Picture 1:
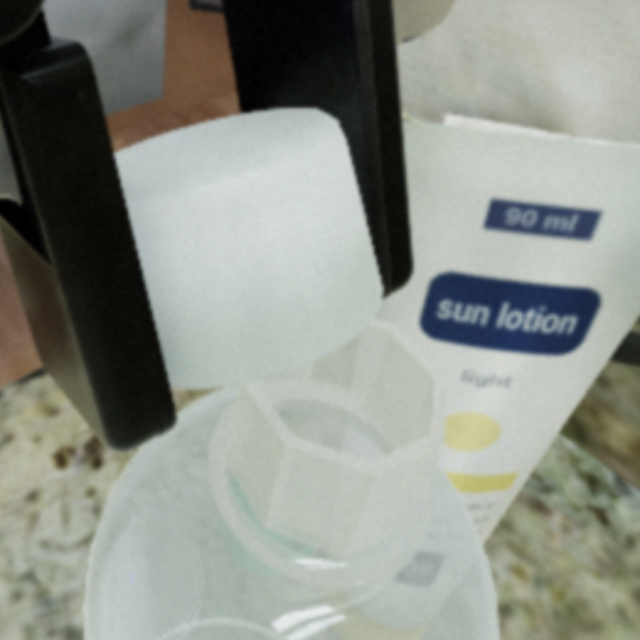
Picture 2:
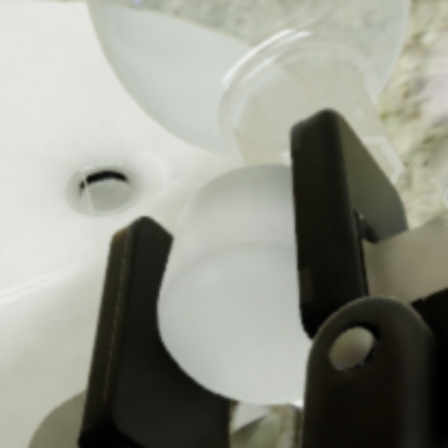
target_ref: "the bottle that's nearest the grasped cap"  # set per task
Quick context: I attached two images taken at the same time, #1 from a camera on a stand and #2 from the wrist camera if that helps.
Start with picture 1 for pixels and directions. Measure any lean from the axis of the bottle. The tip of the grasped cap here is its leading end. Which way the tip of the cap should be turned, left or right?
It should be turned to the left.
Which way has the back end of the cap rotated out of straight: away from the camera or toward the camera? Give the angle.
Away from the camera, 16°
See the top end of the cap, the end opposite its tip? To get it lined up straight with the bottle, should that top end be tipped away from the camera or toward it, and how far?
Toward the camera, 16 degrees.
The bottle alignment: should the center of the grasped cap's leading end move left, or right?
Right
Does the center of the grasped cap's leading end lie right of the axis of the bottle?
No
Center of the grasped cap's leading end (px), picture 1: (244, 312)
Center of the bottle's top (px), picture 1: (345, 377)
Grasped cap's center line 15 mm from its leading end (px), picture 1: (209, 180)
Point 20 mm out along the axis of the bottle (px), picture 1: (382, 242)
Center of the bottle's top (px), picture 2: (333, 188)
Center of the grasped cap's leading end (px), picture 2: (273, 249)
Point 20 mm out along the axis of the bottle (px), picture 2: (376, 293)
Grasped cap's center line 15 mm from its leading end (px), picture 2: (265, 314)
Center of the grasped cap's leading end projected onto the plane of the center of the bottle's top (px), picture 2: (257, 203)
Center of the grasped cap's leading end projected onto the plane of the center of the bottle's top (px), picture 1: (236, 368)
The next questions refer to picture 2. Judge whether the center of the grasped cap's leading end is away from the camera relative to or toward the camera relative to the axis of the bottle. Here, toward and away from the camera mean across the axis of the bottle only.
Toward
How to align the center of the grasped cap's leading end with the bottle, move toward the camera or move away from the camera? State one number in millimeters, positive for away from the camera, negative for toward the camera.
3.4
